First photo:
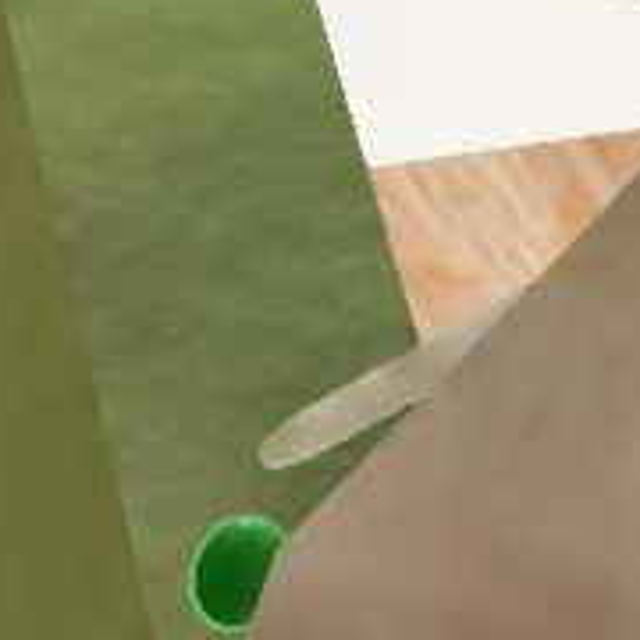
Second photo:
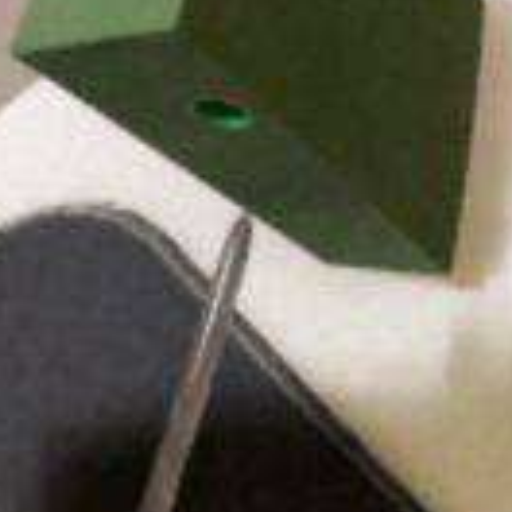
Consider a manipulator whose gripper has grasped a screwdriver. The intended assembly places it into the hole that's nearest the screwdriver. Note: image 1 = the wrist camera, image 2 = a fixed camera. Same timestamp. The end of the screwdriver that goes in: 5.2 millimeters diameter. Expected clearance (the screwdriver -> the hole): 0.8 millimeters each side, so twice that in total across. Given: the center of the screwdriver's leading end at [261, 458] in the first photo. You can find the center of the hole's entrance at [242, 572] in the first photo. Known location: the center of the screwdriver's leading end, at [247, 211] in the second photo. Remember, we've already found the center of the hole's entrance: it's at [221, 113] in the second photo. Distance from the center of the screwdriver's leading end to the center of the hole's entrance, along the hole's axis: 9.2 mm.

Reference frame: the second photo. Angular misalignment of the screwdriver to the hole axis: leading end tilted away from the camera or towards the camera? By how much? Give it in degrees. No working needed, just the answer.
1 degree towards
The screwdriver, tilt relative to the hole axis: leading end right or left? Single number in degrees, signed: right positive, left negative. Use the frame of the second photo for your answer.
+1
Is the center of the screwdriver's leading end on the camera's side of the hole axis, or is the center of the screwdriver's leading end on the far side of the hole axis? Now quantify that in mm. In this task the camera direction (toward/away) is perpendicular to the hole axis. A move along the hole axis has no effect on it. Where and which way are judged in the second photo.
3.5 mm to the far side
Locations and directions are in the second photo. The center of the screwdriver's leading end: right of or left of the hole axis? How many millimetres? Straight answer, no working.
5.7 mm right
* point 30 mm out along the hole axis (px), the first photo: [500, 442]
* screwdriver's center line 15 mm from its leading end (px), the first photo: [395, 385]
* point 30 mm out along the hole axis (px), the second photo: [145, 376]
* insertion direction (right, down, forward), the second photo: [0.28, -0.91, 0.32]
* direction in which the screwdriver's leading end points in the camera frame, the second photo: [0.30, -0.91, 0.29]
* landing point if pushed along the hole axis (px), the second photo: [266, 137]
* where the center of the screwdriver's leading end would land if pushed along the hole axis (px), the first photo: [189, 497]
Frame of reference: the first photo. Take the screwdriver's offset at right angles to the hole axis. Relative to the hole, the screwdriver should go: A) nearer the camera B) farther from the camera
B
